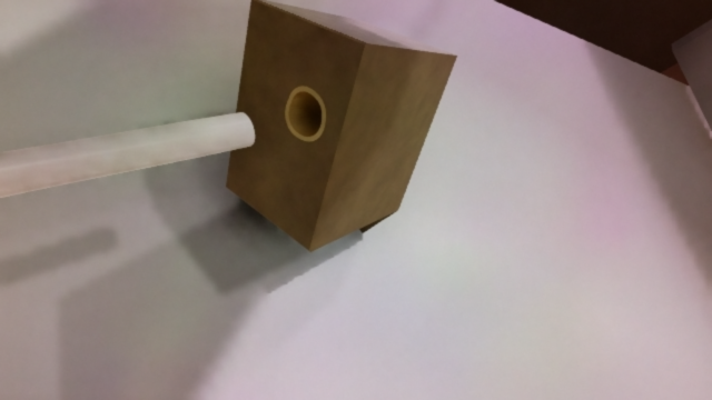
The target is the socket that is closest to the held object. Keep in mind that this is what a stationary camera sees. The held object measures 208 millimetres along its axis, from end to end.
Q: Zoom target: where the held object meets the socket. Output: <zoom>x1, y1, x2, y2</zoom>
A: <zoom>140, 0, 370, 230</zoom>
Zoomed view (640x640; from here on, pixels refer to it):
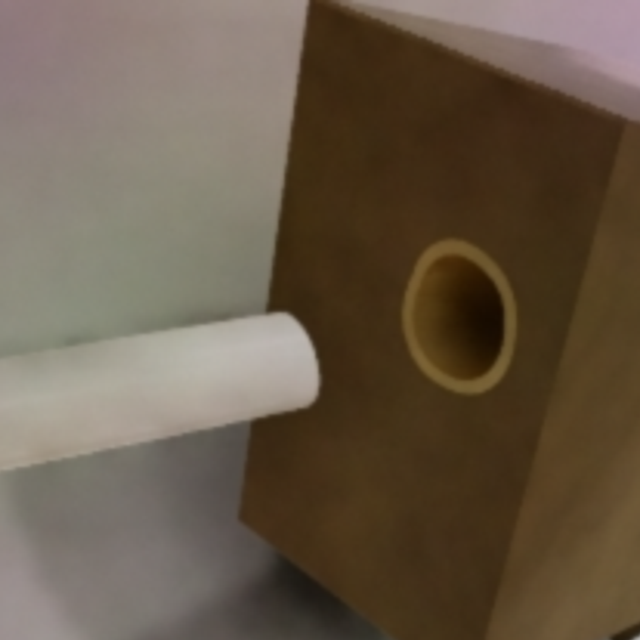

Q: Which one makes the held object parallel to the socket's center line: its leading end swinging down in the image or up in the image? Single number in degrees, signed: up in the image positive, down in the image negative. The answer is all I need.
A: -4

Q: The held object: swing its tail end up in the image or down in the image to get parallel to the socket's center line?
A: up

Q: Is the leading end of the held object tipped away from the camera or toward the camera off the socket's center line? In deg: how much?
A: toward, 7°
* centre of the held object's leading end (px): [292, 360]
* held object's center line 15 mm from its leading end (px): [111, 393]
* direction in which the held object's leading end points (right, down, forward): [0.68, -0.28, 0.68]

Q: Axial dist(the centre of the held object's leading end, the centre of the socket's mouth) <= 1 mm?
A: no
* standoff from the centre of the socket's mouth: 16.7 mm
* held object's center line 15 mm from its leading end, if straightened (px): [120, 378]
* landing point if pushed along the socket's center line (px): [437, 344]
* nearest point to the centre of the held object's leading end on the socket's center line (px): [310, 332]
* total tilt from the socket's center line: 8°
